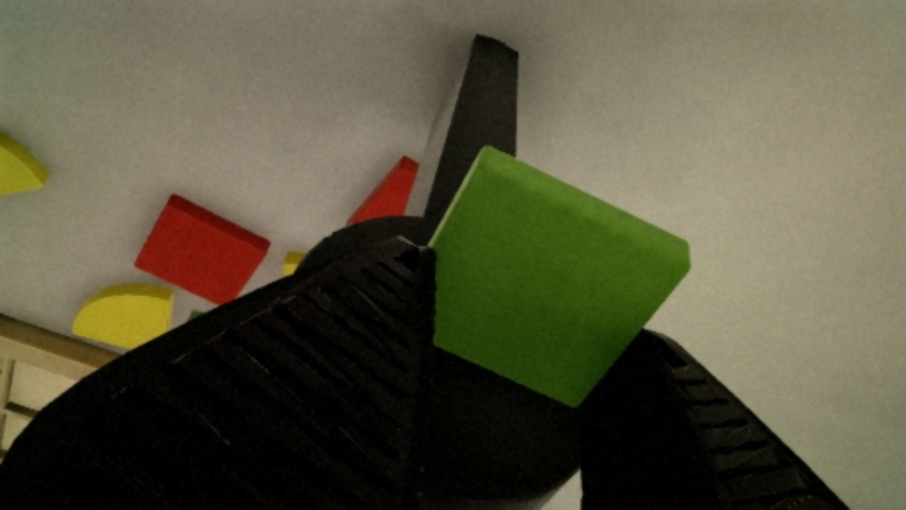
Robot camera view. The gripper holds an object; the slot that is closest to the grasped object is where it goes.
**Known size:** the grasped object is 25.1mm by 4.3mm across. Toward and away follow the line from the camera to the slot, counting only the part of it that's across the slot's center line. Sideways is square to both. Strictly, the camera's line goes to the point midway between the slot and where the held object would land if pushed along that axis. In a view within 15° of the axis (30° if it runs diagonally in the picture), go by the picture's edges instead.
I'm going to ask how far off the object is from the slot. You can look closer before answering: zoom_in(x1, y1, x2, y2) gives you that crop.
zoom_in(210, 10, 710, 510)
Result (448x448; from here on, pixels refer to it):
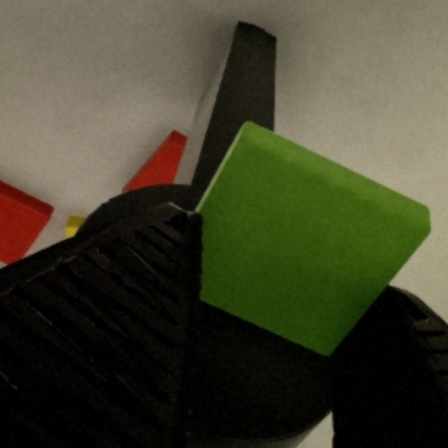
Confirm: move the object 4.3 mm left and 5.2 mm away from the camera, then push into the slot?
Not yet. Swing the object's rear end 6° toward the camera, pivoting on its leading end. Twist it 5° counterclockwise, as seen from its rear end. Then make that move, and push it straight in.
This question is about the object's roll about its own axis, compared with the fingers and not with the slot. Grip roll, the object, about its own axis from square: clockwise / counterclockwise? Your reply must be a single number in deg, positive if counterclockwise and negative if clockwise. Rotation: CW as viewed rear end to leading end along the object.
-7
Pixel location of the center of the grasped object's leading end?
(247, 310)
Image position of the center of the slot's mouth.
(218, 297)
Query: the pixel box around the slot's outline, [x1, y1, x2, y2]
[127, 251, 301, 343]
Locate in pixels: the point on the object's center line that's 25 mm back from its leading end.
(338, 175)
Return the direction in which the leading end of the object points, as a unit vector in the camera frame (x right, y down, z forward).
[-0.41, 0.69, 0.60]
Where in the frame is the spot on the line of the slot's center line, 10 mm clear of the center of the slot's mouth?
(245, 256)
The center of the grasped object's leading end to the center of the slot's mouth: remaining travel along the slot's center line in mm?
6.8 mm
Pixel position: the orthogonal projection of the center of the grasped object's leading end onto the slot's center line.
(236, 270)
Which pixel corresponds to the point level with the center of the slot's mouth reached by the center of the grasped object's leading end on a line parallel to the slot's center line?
(227, 337)
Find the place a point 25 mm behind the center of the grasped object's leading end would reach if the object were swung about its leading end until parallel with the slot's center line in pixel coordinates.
(335, 187)
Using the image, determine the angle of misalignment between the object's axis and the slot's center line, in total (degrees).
6°
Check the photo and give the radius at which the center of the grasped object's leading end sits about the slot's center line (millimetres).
6.8 mm
